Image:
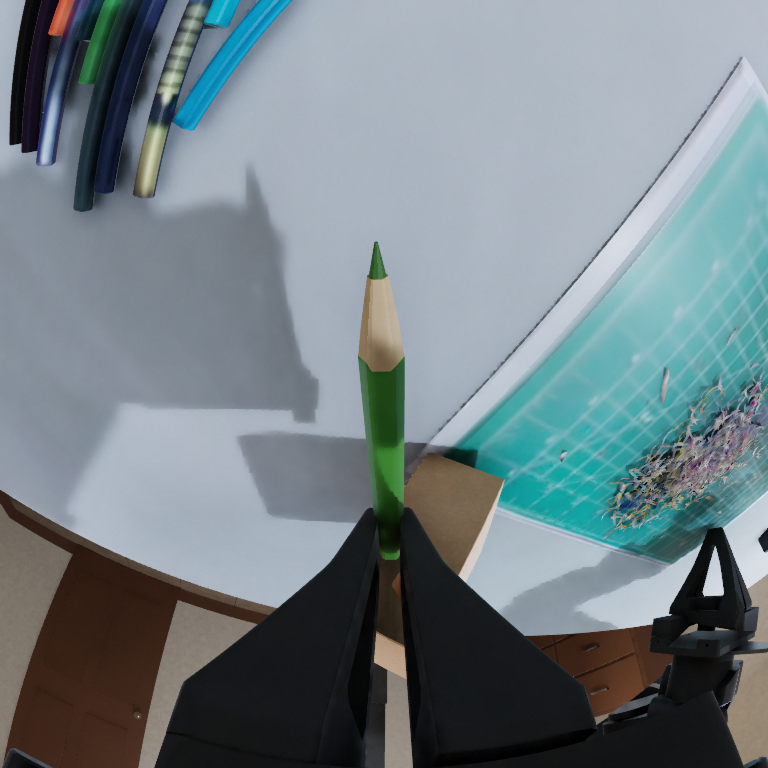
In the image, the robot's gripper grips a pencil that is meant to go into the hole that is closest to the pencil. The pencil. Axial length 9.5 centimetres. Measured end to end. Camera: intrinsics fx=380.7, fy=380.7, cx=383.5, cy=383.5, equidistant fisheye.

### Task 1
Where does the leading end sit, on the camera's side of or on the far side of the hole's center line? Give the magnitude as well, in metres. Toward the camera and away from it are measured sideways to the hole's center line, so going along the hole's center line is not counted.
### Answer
Far side, 0.0082 m
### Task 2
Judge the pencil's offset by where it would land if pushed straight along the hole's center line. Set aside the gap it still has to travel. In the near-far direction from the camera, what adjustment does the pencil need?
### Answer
Move it nearer the camera.
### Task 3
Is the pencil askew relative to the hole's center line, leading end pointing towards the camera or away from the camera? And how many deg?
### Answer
Away, 4°
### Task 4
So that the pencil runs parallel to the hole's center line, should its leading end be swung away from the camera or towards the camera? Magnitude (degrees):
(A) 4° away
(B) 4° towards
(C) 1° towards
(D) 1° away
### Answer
B
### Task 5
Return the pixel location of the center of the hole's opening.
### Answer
[409, 584]
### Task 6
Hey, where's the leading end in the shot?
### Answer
[390, 550]
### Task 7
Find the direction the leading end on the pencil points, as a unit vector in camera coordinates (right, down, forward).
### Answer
[0.03, 0.76, 0.65]
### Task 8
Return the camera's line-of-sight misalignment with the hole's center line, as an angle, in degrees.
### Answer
23°
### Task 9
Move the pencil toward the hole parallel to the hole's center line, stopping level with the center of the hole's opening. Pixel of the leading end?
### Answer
[391, 562]
